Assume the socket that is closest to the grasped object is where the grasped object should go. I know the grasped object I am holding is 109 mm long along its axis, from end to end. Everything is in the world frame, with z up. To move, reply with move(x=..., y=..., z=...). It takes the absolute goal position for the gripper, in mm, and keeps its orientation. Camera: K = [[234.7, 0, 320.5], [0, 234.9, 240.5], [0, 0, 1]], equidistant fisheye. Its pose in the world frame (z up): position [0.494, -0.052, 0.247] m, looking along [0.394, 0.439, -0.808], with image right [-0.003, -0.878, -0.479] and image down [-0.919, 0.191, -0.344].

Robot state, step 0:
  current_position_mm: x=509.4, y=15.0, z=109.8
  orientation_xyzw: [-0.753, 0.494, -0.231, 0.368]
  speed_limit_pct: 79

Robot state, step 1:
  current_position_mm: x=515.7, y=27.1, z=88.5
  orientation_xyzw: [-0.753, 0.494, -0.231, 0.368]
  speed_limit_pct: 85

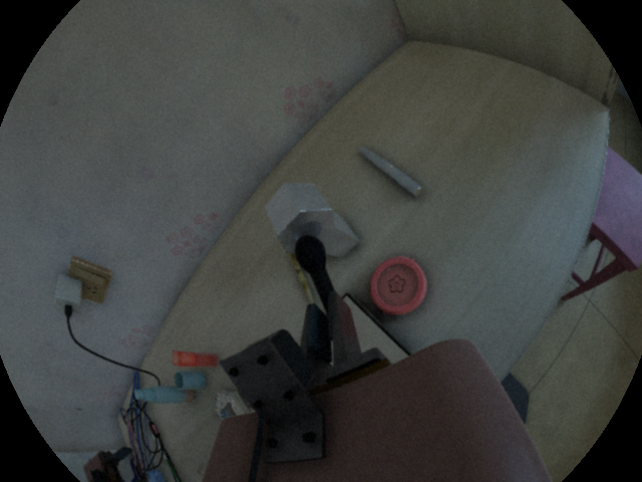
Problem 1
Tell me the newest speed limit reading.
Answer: 85%
